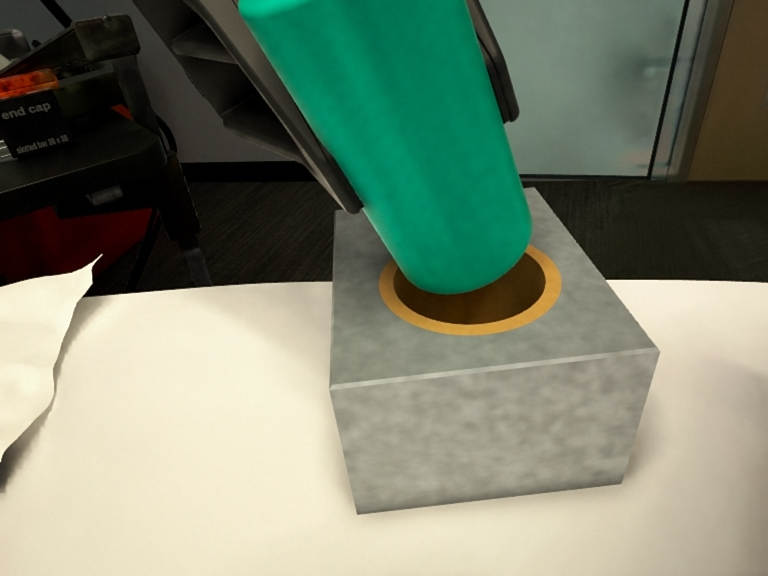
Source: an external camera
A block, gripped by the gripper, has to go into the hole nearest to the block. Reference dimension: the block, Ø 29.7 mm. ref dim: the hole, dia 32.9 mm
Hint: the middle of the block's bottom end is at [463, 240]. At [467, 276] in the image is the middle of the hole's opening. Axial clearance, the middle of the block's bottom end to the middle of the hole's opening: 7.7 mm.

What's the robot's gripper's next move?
Swing the block's top 17 degrees to the right and 16 degrees away from the viewer, pivoting on its bottom. Move the block 0.27 cm toward the viewer. Then push it straight in.
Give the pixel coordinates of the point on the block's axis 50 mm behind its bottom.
[361, 16]
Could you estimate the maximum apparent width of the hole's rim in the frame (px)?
153 px
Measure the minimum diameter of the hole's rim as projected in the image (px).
85 px
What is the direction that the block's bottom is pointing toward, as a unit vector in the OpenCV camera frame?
[0.41, 0.59, 0.69]
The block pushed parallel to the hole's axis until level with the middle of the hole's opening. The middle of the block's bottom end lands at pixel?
[463, 270]
